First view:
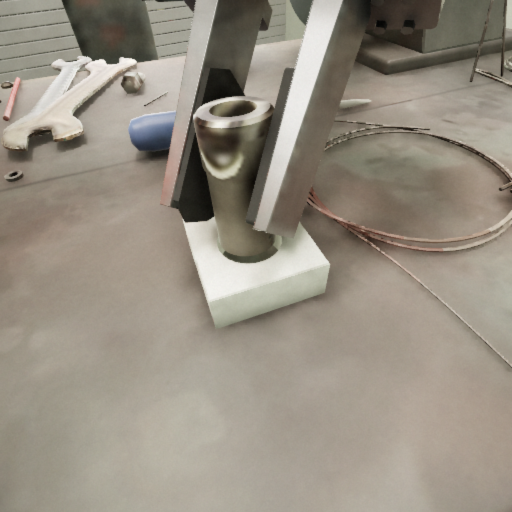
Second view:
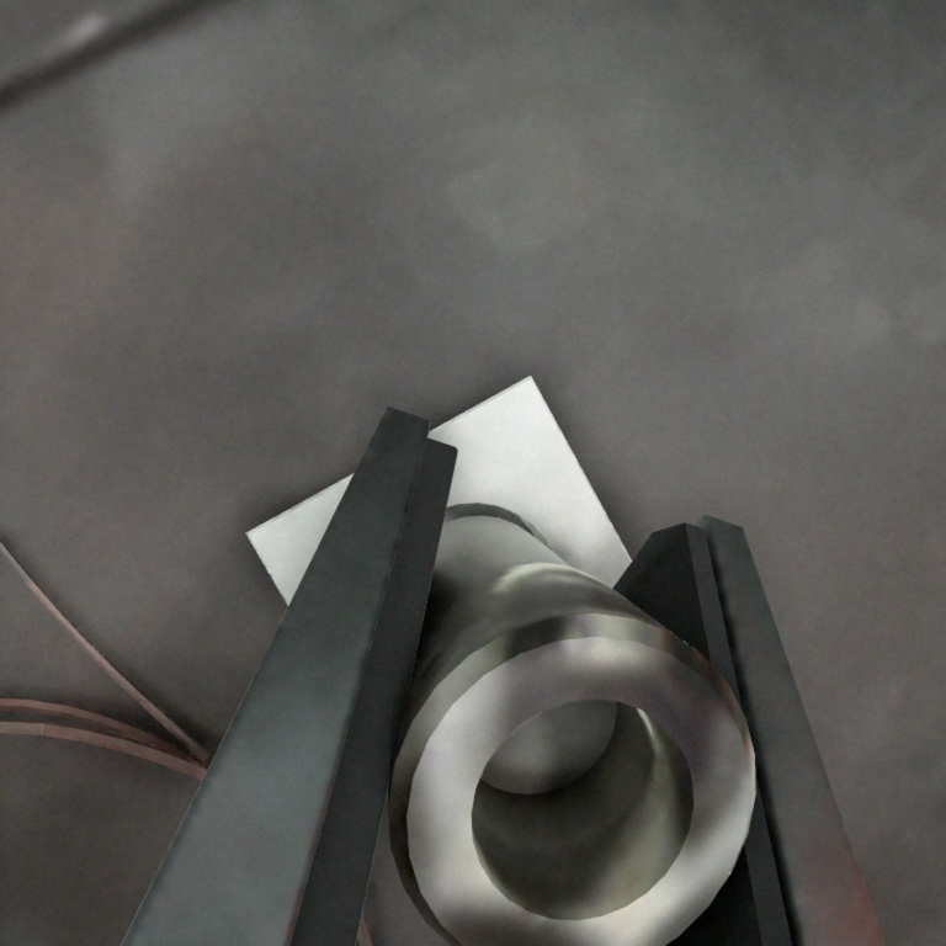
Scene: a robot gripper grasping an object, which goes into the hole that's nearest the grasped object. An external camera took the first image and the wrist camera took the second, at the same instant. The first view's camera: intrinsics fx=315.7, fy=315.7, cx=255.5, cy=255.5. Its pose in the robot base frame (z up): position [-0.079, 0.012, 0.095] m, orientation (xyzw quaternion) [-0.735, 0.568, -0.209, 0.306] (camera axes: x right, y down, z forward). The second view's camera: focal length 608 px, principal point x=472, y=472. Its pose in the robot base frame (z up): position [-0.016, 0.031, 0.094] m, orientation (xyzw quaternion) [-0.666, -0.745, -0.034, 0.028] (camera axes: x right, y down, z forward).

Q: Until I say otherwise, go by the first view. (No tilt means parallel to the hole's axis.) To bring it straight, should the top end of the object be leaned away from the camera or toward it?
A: Lean it 3.8 degrees toward the camera.
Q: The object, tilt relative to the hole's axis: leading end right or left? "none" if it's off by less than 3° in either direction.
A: none
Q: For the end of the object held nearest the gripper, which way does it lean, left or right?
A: left
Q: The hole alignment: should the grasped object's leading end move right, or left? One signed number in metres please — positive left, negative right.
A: 0.000
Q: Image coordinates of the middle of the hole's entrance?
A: x=249, y=239
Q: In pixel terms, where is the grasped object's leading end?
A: x=247, y=236
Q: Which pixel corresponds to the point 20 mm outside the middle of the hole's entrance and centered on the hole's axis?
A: x=245, y=193
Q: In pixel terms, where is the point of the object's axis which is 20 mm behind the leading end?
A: x=241, y=188
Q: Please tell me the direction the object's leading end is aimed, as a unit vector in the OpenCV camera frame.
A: [0.08, 0.73, 0.68]
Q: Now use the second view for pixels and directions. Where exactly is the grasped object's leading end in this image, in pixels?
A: x=478, y=595
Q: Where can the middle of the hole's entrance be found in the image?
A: x=473, y=593
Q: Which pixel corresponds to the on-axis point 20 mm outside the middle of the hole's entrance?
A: x=491, y=636
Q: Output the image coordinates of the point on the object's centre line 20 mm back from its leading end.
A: x=508, y=651
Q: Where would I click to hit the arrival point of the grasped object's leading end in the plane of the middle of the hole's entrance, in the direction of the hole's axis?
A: x=477, y=593
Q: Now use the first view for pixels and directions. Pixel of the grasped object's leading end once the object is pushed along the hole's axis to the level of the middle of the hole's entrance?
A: x=248, y=239
